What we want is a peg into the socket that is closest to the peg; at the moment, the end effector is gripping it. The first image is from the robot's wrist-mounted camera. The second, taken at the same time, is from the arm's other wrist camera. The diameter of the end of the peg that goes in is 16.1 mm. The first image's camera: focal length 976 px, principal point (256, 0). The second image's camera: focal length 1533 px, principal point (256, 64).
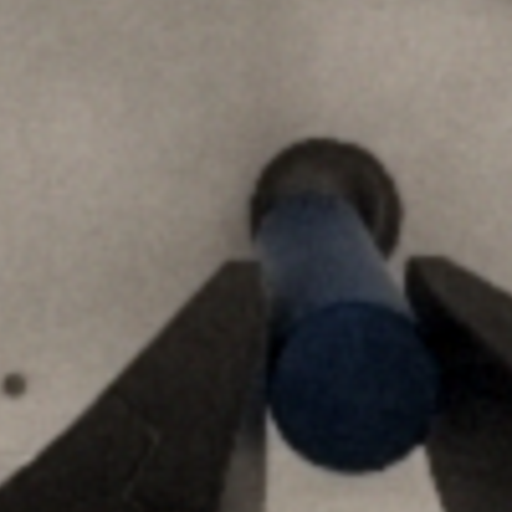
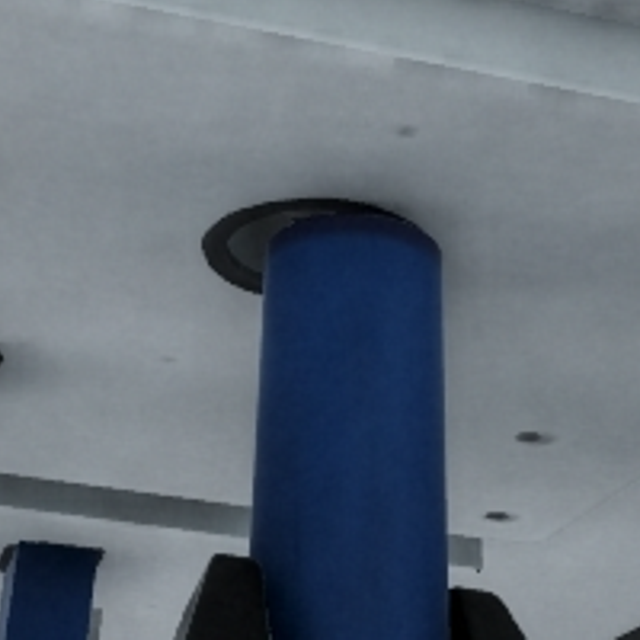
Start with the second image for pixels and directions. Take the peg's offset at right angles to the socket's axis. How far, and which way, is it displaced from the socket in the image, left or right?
3 mm right
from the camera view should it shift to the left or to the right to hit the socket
to the left
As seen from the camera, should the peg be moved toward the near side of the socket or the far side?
far
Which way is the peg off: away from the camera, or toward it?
toward
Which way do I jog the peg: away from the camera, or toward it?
away
